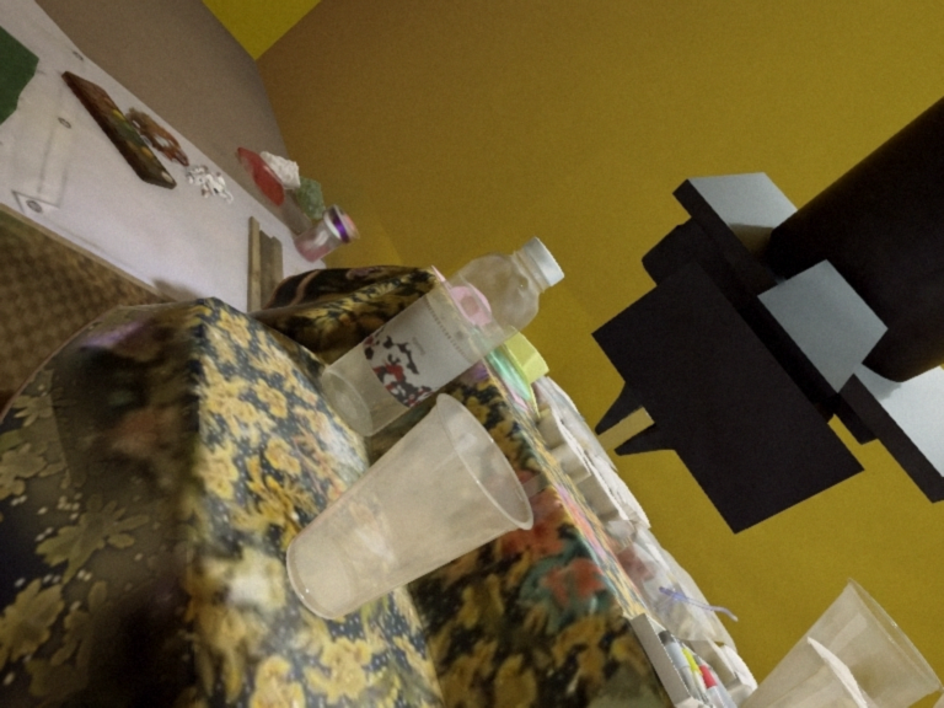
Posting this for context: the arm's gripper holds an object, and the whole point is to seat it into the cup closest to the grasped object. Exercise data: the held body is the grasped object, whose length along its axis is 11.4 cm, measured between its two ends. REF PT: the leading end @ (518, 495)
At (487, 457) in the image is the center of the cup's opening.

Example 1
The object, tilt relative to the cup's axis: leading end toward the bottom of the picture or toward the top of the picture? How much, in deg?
Up, 1°
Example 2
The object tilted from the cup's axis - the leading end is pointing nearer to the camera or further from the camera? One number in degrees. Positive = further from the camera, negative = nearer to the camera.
25
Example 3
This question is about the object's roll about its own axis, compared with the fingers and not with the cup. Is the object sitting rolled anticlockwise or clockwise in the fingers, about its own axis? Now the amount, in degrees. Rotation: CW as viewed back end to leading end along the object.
Unclear from this view: probably between 10° clockwise and 31° anticlockwise. A closer look or another angle would help.
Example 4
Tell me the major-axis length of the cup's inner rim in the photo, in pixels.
148 px
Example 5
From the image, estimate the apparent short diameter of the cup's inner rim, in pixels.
34 px
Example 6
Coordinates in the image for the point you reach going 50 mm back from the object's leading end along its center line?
(591, 449)
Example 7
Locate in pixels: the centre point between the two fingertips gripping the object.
(612, 438)
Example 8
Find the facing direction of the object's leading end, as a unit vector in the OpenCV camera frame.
[-0.63, 0.57, 0.54]
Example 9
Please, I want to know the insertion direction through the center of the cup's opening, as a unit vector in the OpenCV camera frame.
[-0.79, 0.59, 0.14]
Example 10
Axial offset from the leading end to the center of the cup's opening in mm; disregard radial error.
2.5 mm
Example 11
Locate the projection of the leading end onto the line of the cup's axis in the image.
(491, 454)
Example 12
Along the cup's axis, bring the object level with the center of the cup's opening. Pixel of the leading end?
(514, 498)
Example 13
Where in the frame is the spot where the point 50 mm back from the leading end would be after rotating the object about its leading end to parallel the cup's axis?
(599, 440)
